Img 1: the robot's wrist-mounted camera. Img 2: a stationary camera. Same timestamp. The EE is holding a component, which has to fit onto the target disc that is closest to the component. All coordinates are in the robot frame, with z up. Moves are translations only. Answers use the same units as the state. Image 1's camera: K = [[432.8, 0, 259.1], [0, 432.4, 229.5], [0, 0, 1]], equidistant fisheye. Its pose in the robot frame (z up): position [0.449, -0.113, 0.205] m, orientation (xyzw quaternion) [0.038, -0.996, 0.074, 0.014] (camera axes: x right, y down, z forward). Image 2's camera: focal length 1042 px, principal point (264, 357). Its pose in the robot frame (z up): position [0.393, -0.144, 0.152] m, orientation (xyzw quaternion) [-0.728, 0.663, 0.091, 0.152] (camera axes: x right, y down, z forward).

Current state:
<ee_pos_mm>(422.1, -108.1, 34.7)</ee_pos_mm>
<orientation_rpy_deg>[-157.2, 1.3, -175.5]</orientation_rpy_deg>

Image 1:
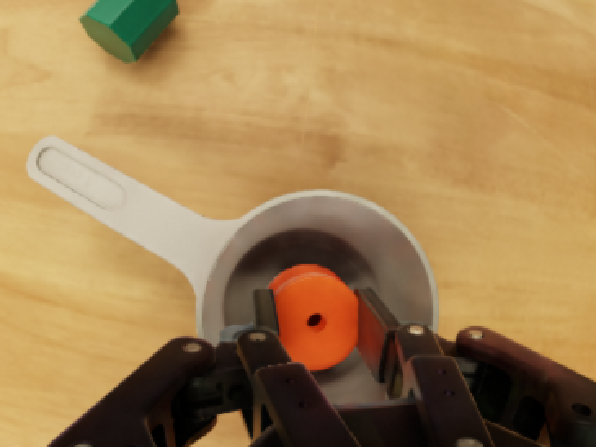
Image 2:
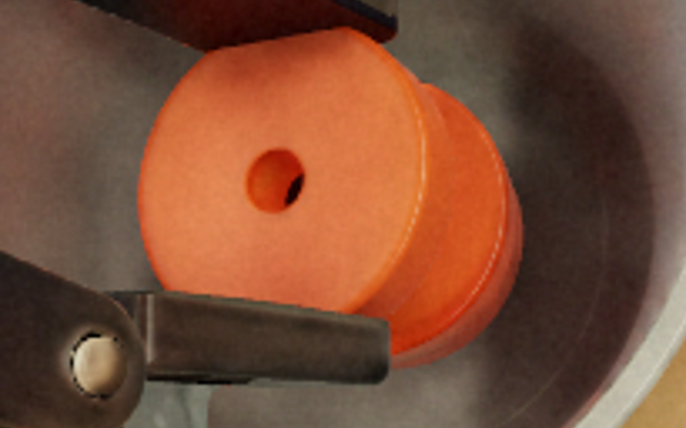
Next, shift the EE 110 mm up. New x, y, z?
(422.1, -108.1, 144.7)
